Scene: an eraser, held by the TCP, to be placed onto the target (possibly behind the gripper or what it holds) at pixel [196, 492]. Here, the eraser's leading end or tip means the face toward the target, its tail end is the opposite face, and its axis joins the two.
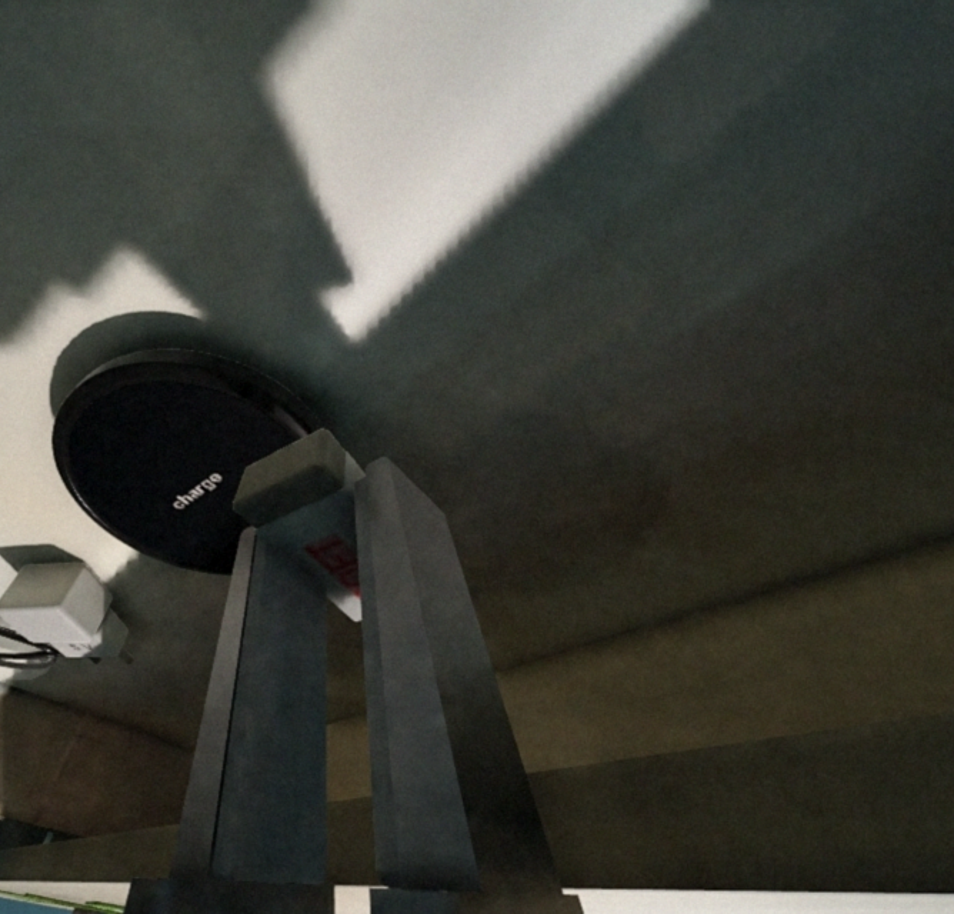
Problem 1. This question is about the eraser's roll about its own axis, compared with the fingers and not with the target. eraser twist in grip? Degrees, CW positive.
+3°
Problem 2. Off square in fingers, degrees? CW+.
+3°
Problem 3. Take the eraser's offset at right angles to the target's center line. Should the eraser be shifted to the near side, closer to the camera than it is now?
No
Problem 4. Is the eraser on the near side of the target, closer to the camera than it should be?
Yes
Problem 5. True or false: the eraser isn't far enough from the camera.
True
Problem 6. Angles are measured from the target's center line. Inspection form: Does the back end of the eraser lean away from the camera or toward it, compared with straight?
The back end leans 3° toward the camera.
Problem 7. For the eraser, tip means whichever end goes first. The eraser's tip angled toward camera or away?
away
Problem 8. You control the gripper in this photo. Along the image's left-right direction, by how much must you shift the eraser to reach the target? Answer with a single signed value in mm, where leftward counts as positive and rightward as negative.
+35.4 mm
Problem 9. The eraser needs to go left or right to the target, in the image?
Left
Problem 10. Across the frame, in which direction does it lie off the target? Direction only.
right
